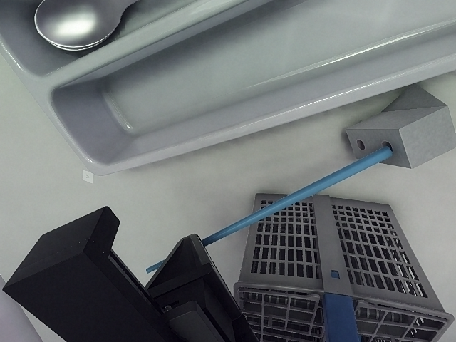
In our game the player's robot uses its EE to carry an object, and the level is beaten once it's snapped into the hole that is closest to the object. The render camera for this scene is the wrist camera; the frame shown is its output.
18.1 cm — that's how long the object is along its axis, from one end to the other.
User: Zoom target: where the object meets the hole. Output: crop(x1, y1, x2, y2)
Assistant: crop(330, 110, 430, 210)
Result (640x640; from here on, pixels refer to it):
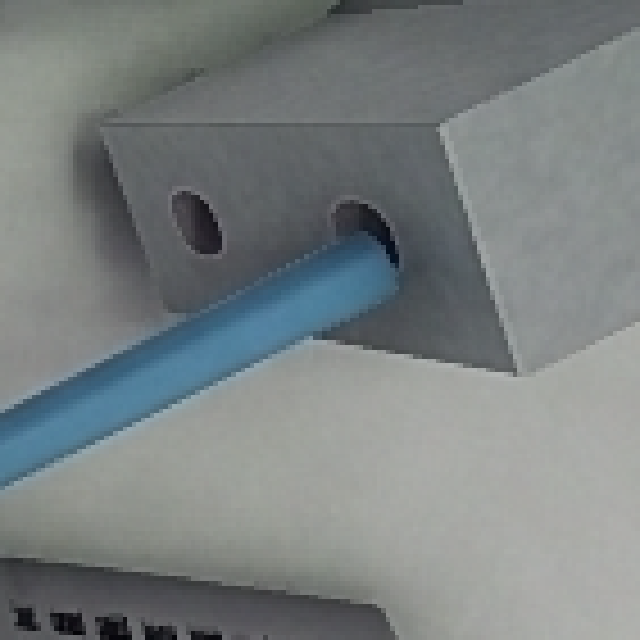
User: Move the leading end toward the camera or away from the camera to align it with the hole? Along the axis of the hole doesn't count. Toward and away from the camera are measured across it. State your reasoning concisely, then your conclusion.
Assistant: Leading end at [375, 263], hole at [365, 238]
Gap along the axis ≈ 2.2 mm
Pushed straight in, it lands at [393, 255]
Its miss has a component of 15.7 px toward the camera
Scale that way ≈ 5.67 px/mm
Offset = 15.7 / 5.67 = 2.8 mm
=> Away
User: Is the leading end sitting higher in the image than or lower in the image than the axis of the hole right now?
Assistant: Lower
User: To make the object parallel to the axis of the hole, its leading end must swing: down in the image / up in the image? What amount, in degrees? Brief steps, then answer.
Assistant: Leading end at [375, 263]
30 mm back along its center line: [126, 387]
If it were straight, that would be at [126, 384]
The difference has a component of 2.9 px down in the image
At about 9.63 px/mm, that's 2.9 / 9.63 = 0.3 mm
Its back end leans asin(0.3 / 30) = 1° that way, so its leading end points up in the image
=> Down, 1 deg
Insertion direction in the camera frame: [0.90, -0.43, 0.03]
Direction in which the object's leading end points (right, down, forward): [0.90, -0.44, 0.03]
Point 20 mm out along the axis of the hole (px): [202, 317]
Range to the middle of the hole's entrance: 21.4 cm
